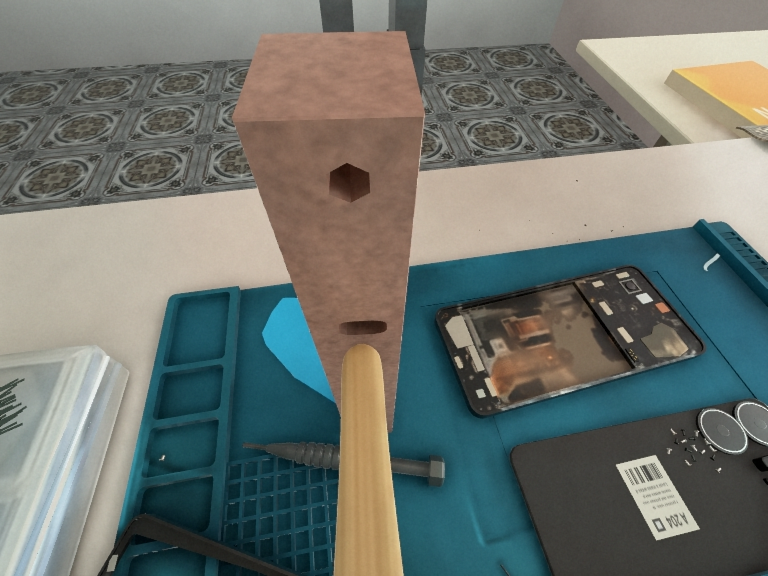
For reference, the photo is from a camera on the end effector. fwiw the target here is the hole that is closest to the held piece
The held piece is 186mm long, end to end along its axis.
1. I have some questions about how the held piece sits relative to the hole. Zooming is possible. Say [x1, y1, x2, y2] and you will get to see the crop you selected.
[280, 280, 500, 500]
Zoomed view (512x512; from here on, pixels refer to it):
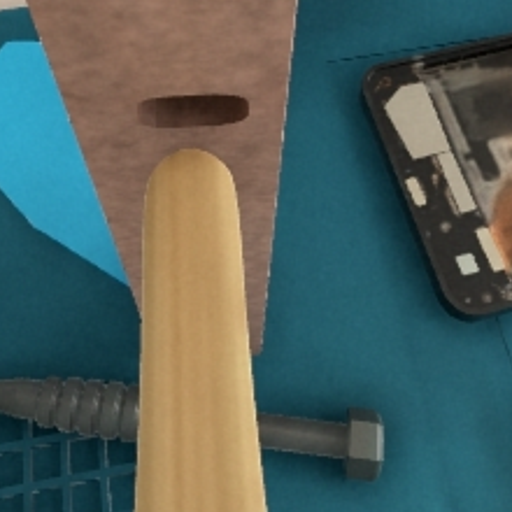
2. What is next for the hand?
Tilt the held piece's tail end 8 degrees to the far side, pivoting on its leading end. Then push it straight in.
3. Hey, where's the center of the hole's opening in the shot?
[192, 111]
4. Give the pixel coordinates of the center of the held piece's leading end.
[189, 154]
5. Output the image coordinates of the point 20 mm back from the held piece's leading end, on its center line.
[194, 330]
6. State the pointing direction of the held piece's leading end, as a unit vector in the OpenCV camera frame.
[-0.07, -0.73, 0.68]
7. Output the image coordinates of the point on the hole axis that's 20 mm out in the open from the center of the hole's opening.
[197, 282]
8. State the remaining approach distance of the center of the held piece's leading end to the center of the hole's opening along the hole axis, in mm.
6 mm
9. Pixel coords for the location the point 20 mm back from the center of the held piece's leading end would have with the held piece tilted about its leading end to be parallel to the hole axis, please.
[194, 339]
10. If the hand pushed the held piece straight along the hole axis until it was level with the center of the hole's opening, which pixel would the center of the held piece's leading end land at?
[188, 109]
